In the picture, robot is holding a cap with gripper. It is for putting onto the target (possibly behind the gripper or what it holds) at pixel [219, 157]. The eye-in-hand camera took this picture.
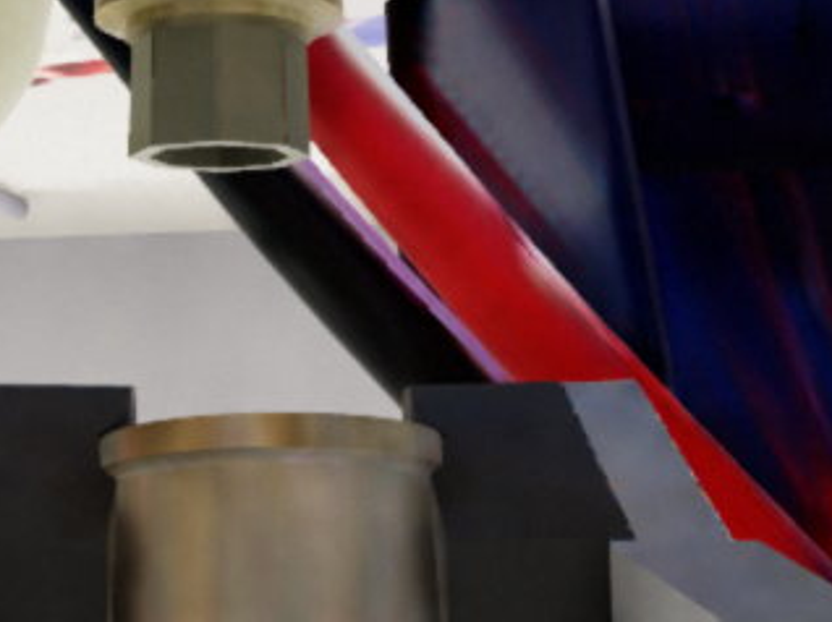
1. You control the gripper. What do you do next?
Swing the cap's rear end 9° to the far side, pivoting on its leading end. Move the cap 3.2 mm left and 14.3 mm to the far side. Then slide it straight on.
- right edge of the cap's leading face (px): (439, 440)
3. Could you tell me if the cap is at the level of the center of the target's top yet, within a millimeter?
no
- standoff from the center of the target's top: 17.5 mm
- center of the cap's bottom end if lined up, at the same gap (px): (219, 436)
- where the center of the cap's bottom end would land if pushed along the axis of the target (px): (263, 121)
